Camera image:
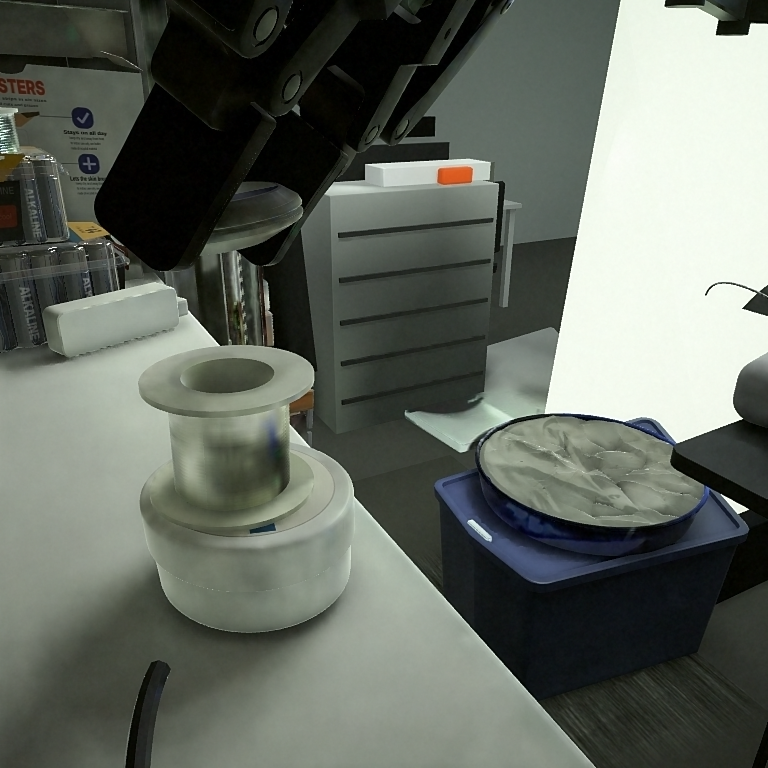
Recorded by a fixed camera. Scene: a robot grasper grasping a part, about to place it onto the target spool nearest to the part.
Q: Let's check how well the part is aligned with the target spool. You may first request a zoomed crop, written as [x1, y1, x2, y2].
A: [80, 200, 380, 500]
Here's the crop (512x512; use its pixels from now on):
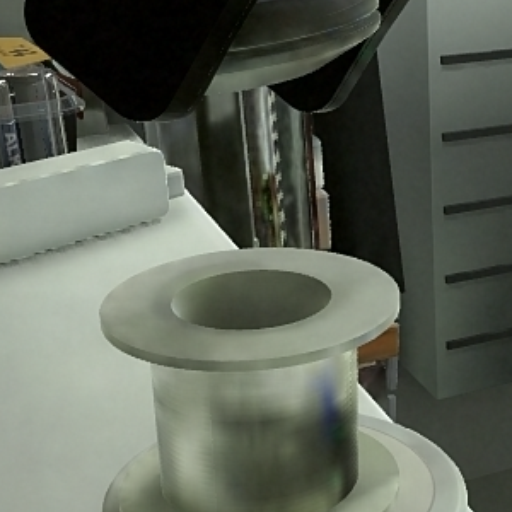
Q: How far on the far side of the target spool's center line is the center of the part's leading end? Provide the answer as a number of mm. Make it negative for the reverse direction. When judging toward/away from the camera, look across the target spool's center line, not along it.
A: 0
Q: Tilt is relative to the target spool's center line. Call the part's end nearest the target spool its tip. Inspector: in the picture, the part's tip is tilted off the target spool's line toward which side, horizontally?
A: Right
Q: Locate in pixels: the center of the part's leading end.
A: (228, 72)
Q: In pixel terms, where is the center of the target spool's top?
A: (251, 297)
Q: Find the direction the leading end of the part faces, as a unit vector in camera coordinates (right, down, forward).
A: [0.09, 0.91, 0.41]
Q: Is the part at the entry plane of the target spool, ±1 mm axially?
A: no
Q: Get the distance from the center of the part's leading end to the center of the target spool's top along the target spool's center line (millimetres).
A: 34
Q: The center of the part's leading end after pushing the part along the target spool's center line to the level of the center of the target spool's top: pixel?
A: (250, 297)
